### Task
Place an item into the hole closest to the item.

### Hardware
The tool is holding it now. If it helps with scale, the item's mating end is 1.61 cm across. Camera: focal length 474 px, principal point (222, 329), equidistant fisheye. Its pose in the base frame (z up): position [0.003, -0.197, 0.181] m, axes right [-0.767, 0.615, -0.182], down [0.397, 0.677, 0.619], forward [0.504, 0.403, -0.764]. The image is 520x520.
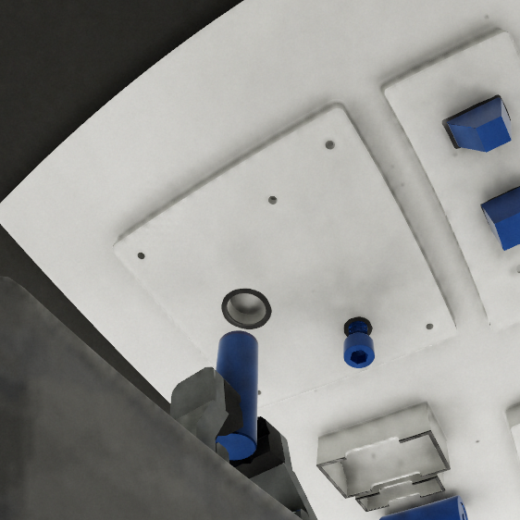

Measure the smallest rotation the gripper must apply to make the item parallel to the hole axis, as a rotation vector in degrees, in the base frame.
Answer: [5, 5, 0]
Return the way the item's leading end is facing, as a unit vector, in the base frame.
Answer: [0.09, -0.09, -0.99]
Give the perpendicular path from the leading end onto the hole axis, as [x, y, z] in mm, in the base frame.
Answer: [-1.1, -1.5, 0.0]
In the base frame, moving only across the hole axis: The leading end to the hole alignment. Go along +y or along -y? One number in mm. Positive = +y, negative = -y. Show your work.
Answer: Move right ≈ -0.3 mm, along [-0.67, 0.74, 0.00]
Move farther from the camera ≈ -1.8 mm, along [0.74, 0.67, 0.00]
y: -0.3 × 0.74 + -1.8 × 0.67 = -1.4 mm
So: -1.4
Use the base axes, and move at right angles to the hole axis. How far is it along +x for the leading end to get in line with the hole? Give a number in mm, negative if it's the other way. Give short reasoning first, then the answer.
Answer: Move right ≈ -0.3 mm, along [-0.67, 0.74, 0.00]
Move farther from the camera ≈ -1.8 mm, along [0.74, 0.67, 0.00]
x: -0.3 × -0.67 + -1.8 × 0.74 = -1.1 mm
So: -1.1
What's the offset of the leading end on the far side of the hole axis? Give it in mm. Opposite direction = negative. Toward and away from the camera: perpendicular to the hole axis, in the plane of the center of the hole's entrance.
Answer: 1.8
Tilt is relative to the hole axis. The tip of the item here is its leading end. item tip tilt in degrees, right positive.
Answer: -7
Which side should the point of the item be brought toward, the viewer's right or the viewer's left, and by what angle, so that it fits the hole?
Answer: The viewer's right, 7°
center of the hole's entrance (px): (246, 309)
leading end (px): (238, 345)
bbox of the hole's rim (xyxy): [226, 293, 265, 325]
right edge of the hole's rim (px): (265, 314)
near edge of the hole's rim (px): (249, 293)
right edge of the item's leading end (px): (258, 348)
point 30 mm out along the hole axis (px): (235, 355)
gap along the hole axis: 21.5 mm
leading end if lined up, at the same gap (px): (238, 341)
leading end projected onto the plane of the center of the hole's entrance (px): (246, 313)
